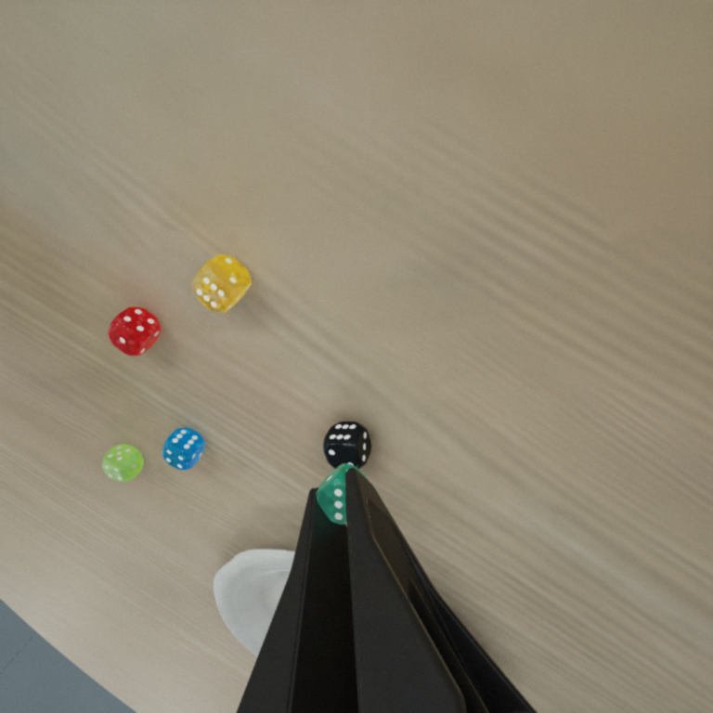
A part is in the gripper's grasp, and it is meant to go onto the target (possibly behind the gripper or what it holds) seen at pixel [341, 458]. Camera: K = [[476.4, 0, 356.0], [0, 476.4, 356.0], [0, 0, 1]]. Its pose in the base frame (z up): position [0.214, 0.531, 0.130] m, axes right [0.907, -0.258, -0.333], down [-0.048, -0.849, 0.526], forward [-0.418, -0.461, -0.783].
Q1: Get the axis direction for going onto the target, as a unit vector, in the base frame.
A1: [0.00, 0.00, -1.00]
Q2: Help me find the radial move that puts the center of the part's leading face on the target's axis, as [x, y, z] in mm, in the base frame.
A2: [-7.2, 0.6, 0.0]
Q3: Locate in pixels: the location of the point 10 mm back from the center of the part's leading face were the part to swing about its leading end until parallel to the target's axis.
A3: (338, 505)
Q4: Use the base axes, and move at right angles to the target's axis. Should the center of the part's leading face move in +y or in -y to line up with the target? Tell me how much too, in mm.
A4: 0.6 mm +y
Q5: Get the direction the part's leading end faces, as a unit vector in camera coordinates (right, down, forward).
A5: [0.22, -0.24, 0.95]
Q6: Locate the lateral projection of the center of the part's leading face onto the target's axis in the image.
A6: (329, 480)
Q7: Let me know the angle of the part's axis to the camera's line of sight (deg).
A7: 32
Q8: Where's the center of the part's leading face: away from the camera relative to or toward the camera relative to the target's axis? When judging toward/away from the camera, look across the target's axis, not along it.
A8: toward
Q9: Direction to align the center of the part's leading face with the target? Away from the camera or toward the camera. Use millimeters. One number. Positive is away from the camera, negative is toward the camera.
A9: 3.6
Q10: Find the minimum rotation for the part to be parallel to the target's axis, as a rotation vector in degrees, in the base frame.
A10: [17, -11, 0]
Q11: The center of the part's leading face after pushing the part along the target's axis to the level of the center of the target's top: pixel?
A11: (359, 460)
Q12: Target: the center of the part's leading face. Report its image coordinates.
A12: (348, 483)
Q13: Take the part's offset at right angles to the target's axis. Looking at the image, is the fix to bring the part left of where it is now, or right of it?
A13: The fix is to bring it left.
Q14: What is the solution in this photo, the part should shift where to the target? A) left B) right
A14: A
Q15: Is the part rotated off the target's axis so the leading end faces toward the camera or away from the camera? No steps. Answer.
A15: away
